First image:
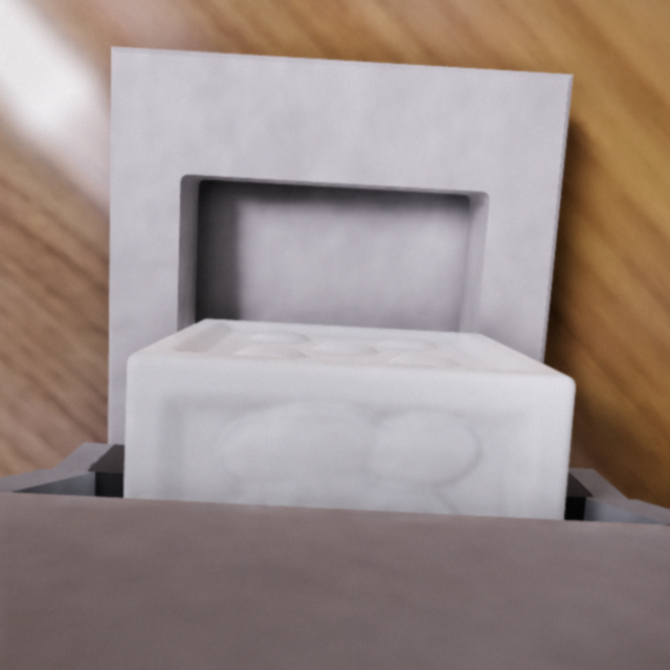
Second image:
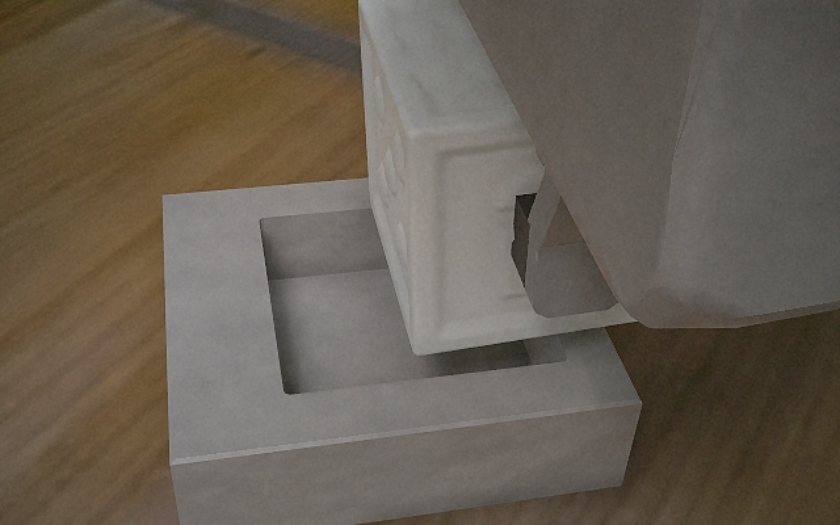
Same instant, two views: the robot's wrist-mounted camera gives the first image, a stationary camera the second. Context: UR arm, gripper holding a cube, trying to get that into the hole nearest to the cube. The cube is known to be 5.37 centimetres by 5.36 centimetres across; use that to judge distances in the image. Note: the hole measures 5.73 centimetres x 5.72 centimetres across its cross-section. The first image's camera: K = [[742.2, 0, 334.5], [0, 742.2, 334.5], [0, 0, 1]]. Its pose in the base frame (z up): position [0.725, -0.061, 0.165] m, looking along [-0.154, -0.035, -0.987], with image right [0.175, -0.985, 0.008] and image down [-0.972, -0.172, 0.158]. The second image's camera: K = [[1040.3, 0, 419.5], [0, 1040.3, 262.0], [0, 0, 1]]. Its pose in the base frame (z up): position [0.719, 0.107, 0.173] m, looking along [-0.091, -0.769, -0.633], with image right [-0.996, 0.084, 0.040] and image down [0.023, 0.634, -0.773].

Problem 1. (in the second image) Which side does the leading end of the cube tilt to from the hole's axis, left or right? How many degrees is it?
3° right
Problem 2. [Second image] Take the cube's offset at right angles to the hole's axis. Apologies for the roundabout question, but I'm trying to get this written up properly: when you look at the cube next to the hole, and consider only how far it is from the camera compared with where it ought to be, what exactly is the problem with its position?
It's too far from the camera
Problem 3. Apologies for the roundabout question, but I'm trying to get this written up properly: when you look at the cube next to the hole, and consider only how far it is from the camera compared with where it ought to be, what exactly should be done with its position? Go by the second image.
Move it closer to the camera
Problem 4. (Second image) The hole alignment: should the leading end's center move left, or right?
left
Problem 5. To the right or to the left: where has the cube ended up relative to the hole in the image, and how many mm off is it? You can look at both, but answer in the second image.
To the right, 22.7 mm
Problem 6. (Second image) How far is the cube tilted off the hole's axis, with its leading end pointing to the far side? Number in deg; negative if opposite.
1
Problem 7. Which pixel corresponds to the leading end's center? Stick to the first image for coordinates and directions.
(335, 464)
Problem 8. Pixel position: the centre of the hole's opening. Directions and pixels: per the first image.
(327, 336)
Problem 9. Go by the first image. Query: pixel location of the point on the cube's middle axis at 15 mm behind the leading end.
(336, 488)
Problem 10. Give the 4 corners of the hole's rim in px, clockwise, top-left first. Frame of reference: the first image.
(180, 174), (490, 191), (464, 487), (173, 472)
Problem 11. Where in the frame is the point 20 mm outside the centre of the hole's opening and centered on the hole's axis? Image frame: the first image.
(327, 355)
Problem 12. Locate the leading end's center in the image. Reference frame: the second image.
(508, 256)
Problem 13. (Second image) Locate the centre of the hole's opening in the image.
(402, 284)
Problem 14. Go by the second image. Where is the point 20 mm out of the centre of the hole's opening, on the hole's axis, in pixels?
(405, 210)
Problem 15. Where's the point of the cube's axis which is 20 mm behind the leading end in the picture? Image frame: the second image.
(512, 183)
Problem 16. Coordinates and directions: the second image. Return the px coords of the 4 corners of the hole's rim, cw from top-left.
(258, 218), (495, 196), (568, 361), (284, 395)
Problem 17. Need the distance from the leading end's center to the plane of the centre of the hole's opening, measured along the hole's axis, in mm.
2.4
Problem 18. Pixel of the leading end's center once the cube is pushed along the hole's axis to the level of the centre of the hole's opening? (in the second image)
(507, 264)
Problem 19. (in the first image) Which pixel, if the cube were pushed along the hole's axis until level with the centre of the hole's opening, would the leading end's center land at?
(335, 460)
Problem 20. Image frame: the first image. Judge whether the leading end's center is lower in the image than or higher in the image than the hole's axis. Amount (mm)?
24.6 mm lower
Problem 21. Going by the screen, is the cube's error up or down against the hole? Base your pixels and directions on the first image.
The error is down on the screen.
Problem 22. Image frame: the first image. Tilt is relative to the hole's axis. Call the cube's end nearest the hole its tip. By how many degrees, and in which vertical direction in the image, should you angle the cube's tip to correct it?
3° up
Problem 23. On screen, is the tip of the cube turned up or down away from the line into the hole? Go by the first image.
down
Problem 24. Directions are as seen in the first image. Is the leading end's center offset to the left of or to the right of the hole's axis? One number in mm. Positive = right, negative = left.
1.6
